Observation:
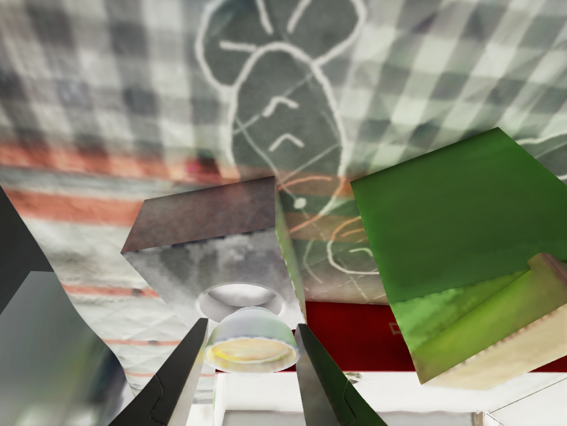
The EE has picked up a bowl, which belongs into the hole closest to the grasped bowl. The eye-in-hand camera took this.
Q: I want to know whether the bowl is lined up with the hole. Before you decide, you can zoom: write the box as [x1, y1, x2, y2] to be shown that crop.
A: [120, 200, 340, 420]
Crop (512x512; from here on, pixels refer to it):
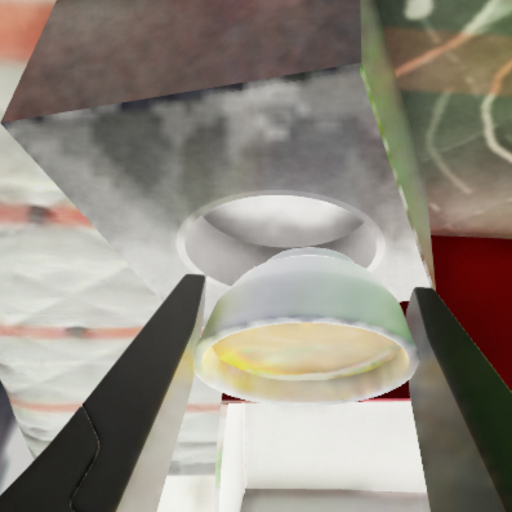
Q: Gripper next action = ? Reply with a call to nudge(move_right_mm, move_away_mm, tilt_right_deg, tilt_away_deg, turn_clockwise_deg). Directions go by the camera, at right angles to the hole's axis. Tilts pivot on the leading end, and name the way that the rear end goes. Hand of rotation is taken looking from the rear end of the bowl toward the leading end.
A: nudge(-6.0, -2.0, 0, -1, 0)
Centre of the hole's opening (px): [281, 249]
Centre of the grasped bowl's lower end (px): [310, 270]
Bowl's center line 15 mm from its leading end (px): [307, 345]
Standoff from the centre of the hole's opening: 3.3 mm
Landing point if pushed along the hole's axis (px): [311, 255]
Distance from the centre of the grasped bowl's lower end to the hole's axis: 6.4 mm
